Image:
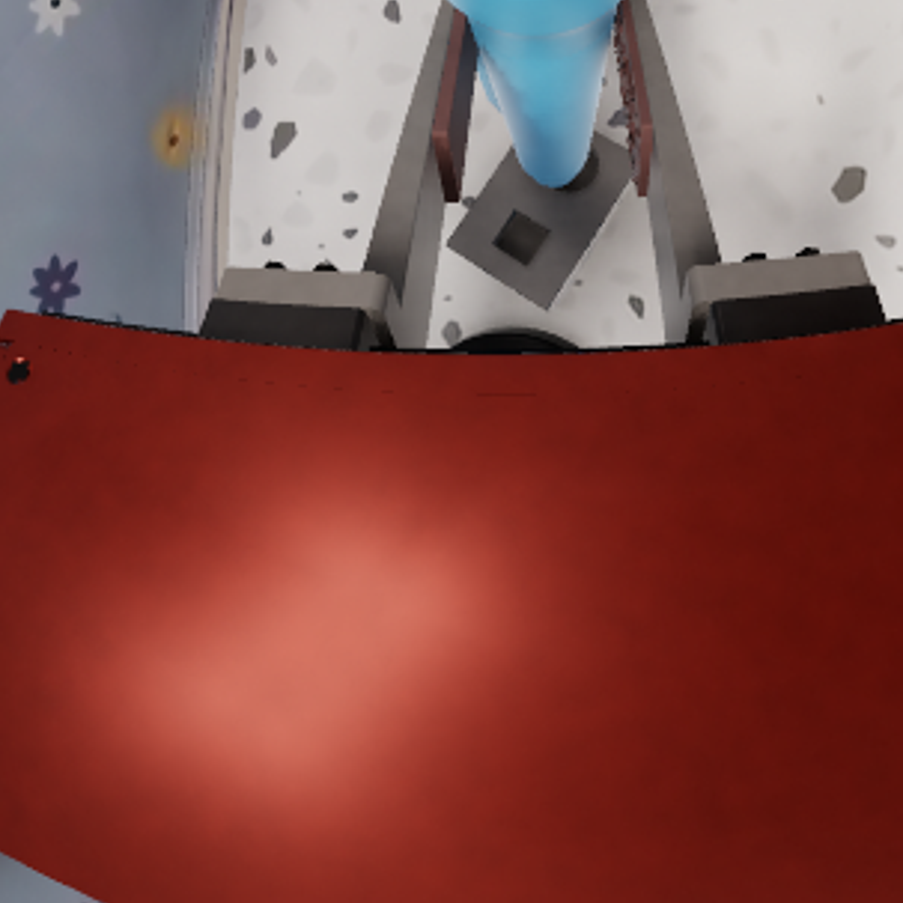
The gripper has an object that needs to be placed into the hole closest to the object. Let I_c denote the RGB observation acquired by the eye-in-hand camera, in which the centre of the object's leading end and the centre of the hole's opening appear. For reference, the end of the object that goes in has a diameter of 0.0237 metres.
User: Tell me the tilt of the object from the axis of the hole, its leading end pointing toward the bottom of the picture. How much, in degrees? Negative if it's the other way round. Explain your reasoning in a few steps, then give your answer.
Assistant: Leading end at (553,162)
50 mm back along its center line: (551,127)
If it were straight, that would be at (548,129)
The difference has a component of 1.6 px toward the top of the picture
At about 2.59 px/mm, that's 1.6 / 2.59 = 0.6 mm
Its tail end leans asin(0.6 / 50) = 1° that way, so its leading end points toward the bottom of the picture
=> 1
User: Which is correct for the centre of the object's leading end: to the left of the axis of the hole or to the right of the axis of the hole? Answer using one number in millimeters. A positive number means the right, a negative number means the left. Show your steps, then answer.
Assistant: Leading end at (553,162), hole at (569,163)
Gap along the axis ≈ 3.6 mm
Pushed straight in, it lands at (554,164)
Its miss has a component of 15.2 px to the left
Scale that way ≈ 2.27 px/mm
Offset = 15.2 / 2.27 = 6.7 mm
=> -6.7
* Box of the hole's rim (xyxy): [539, 134, 598, 192]
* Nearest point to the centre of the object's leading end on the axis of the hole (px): (569,161)
